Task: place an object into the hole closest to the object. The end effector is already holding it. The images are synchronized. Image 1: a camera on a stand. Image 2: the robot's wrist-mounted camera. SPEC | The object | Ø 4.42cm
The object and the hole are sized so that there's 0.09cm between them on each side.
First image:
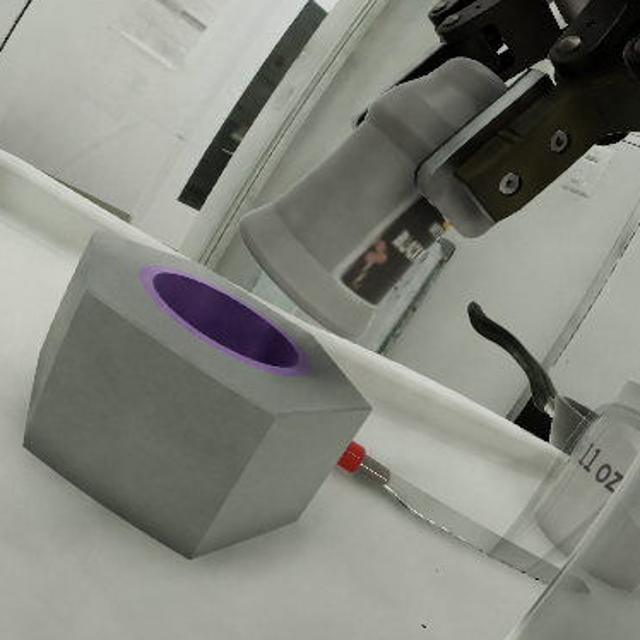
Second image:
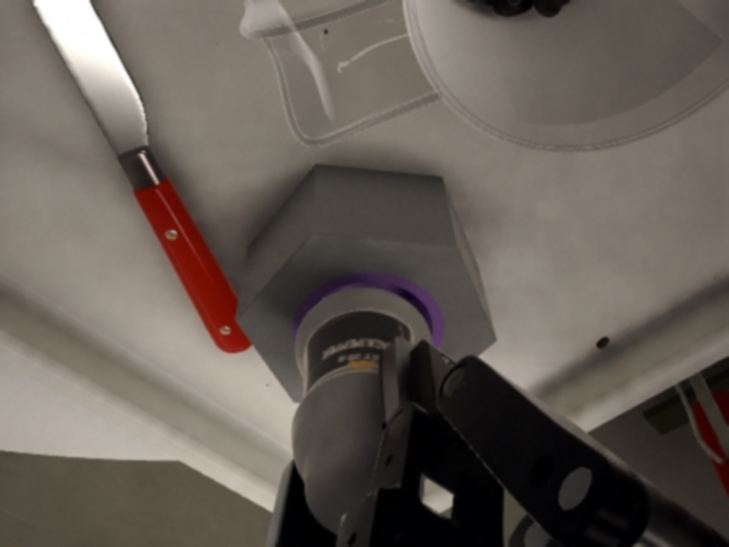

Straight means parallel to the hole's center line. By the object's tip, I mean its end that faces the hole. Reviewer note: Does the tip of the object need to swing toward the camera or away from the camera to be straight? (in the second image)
The tip needs to swing 14° toward the camera.
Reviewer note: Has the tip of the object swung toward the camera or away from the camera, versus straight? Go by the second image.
The tip has swung 14° away from the camera.
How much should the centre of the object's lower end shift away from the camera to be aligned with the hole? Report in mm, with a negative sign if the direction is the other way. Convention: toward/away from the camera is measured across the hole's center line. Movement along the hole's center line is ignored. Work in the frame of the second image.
12
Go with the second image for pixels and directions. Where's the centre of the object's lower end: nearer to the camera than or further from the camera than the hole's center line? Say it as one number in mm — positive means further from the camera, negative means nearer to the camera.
-12
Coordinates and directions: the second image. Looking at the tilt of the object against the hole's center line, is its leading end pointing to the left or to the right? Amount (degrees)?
right, 1 deg
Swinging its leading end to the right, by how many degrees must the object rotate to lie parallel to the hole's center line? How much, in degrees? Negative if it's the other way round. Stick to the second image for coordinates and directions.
-1
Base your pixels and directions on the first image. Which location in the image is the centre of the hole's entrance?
(227, 317)
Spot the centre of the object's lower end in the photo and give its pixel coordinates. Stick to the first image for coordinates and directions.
(299, 280)
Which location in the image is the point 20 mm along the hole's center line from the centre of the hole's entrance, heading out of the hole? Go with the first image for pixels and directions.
(264, 255)
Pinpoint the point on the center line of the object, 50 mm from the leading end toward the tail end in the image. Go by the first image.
(438, 145)
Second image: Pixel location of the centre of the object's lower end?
(363, 347)
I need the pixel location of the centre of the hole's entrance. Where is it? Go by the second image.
(368, 332)
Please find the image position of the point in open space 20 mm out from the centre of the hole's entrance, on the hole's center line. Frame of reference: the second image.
(370, 373)
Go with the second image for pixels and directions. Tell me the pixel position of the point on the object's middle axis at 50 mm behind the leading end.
(364, 445)
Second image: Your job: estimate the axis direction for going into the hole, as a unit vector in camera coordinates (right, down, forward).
[-0.03, -0.62, 0.78]
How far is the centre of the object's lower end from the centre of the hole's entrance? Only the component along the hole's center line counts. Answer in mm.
20 mm
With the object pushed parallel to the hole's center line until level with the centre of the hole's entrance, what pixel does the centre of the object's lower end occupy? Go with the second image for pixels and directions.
(362, 307)
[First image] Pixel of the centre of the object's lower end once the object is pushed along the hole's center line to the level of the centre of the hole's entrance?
(261, 342)
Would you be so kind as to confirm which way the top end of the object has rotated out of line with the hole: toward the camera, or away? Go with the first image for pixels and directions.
Toward
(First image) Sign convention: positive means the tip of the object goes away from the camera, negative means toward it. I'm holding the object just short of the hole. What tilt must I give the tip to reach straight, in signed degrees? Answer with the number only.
-5
